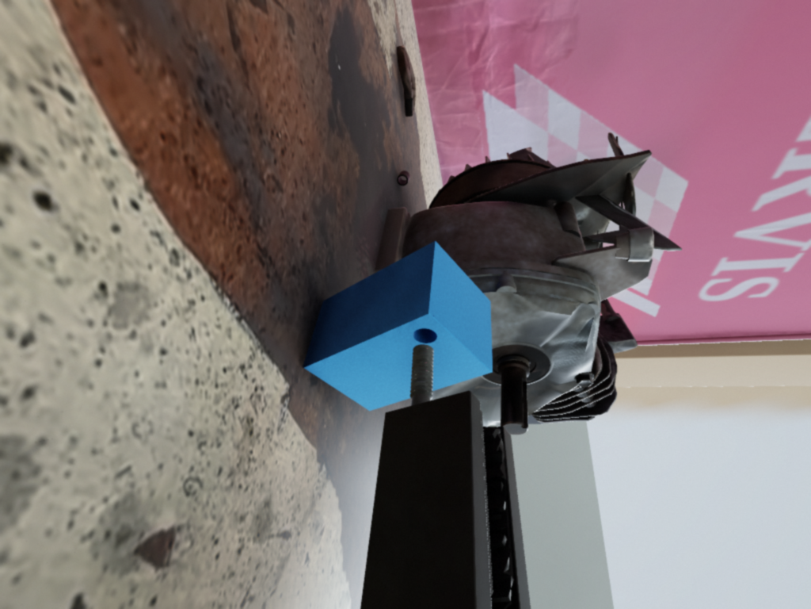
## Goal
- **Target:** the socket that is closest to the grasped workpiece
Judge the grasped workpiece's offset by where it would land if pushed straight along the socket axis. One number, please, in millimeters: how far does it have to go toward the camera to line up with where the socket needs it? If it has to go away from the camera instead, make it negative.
-8.7 mm
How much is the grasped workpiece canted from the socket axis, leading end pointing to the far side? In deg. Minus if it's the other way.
1
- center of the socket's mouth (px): (425, 336)
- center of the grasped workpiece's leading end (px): (423, 350)
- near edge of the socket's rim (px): (425, 328)
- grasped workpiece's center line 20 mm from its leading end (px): (421, 398)
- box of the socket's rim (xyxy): [413, 328, 437, 343]
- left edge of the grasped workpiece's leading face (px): (412, 350)
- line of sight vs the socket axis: 52°
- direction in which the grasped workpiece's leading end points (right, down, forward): [0.06, -0.74, 0.67]
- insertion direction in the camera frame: [0.11, -0.74, 0.66]
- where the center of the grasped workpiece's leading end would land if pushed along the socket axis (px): (426, 322)
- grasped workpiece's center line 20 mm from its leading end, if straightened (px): (418, 398)
